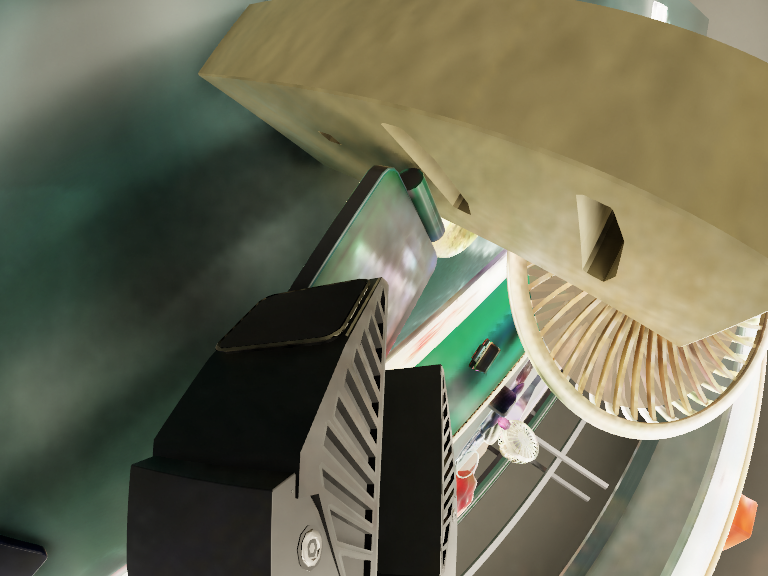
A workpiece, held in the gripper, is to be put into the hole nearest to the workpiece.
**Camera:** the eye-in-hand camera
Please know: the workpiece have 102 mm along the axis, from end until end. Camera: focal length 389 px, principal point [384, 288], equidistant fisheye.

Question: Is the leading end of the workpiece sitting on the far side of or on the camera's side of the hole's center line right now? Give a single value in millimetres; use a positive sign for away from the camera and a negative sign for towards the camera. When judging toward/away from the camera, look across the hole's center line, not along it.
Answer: +13
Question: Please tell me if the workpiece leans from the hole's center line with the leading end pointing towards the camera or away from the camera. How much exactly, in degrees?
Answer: away, 18°
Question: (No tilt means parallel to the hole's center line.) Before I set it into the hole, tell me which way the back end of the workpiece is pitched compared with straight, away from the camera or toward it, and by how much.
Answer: Toward the camera by 18°
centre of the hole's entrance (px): [437, 177]
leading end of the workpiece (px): [427, 196]
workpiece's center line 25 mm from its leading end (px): [388, 262]
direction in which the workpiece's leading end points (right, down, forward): [0.49, -0.84, 0.25]
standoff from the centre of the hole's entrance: 4 mm
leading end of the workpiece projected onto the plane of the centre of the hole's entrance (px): [434, 186]
